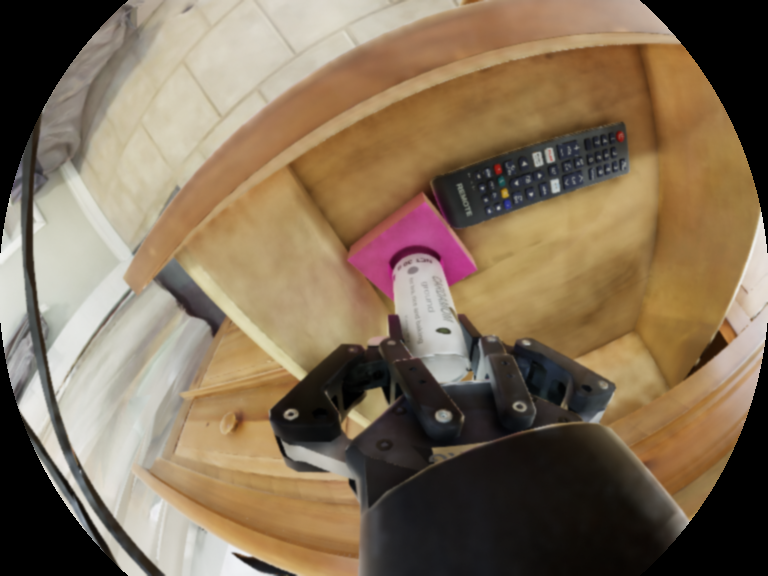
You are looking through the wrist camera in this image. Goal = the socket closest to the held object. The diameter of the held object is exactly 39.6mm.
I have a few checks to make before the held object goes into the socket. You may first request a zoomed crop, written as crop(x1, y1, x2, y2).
crop(270, 170, 500, 400)
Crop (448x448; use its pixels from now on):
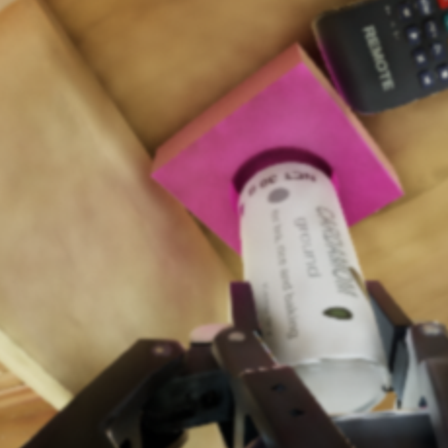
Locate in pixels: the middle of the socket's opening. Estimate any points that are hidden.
(284,193)
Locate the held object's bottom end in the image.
(287,202)
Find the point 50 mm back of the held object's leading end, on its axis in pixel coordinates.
(305,294)
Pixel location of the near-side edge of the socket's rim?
(278,146)
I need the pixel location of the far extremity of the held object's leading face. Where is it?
(291,237)
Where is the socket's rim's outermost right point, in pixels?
(338,188)
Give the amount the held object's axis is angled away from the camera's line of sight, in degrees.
39 degrees
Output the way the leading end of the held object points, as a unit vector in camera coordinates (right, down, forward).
[-0.03, -0.65, 0.76]
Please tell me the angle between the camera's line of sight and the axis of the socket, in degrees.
36 degrees
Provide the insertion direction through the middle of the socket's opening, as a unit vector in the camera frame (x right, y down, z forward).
[0.03, -0.64, 0.77]
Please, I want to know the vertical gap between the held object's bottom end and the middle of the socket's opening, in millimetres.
2.9 mm
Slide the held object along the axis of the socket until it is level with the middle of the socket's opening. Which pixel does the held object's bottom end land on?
(286,197)
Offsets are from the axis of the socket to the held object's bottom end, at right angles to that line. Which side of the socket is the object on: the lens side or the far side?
the far side
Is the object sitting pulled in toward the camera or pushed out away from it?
Pushed out away from the camera, 2.1 mm.
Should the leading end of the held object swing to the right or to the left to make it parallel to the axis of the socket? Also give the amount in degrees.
right, 3 degrees
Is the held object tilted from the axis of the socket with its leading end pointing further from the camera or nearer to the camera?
nearer
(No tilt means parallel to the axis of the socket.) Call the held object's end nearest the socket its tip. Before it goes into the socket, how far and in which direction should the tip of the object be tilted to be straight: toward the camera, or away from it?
2° away from the camera
